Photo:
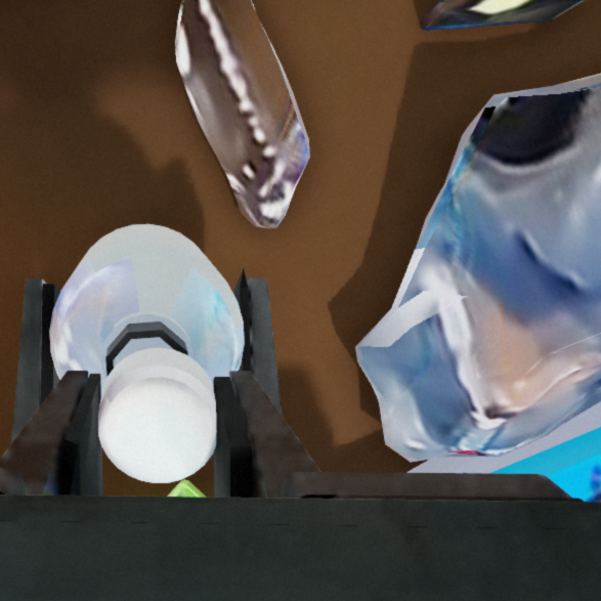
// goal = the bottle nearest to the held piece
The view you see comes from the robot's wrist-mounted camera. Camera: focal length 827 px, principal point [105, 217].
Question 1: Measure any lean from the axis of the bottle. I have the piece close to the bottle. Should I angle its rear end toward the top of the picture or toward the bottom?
Top
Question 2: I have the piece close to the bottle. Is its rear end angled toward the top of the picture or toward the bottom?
Bottom
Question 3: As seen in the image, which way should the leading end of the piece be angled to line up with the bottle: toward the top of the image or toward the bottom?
bottom
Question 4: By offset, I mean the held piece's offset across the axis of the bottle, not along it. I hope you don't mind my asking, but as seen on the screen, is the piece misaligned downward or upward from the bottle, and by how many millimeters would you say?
Downward, 5.6 mm
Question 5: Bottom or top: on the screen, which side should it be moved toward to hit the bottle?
top
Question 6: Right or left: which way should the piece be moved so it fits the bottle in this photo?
left
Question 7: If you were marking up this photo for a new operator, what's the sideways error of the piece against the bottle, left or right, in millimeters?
Right, 2.0 mm
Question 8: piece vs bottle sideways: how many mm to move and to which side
2.0 mm, left
